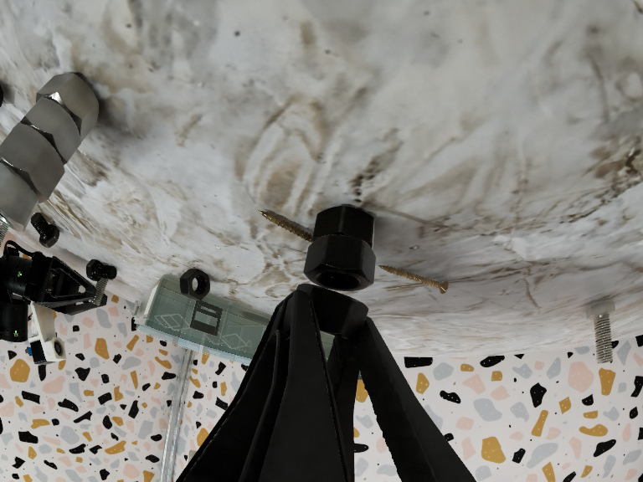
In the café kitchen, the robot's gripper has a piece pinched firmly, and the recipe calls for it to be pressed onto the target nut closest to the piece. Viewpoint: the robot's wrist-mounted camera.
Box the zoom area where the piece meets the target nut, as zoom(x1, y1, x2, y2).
zoom(270, 220, 400, 350)
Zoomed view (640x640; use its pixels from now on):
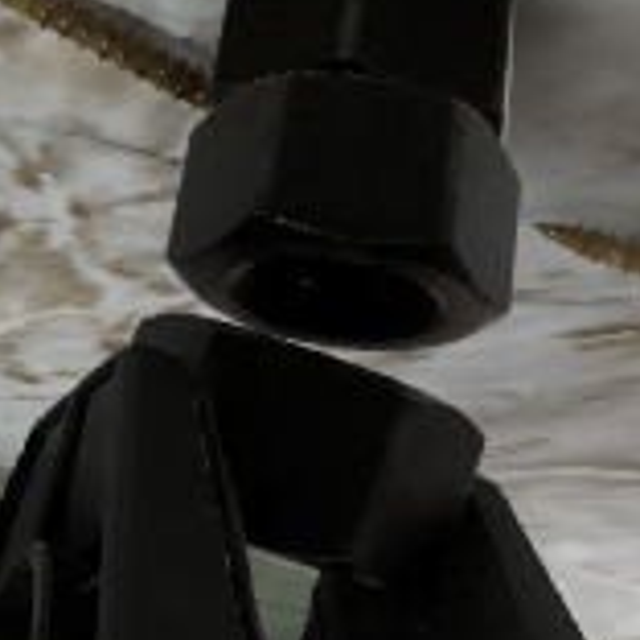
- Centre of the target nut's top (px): (335, 303)
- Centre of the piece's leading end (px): (317, 365)
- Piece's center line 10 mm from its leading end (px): (265, 511)
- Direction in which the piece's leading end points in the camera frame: [0.34, -0.91, 0.25]
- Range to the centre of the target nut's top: 9.2 cm
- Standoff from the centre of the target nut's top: 5 mm
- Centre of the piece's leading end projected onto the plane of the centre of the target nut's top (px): (328, 293)
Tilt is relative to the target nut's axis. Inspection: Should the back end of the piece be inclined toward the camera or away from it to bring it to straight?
The back end should be inclined 12° toward the camera.
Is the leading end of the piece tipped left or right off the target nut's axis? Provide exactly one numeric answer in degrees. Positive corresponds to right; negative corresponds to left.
11
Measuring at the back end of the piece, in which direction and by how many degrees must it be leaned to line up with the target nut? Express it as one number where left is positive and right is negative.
-11°
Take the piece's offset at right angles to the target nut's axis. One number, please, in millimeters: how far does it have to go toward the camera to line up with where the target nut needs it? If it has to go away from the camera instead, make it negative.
-2 mm
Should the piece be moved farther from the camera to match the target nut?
Yes
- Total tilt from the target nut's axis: 16°
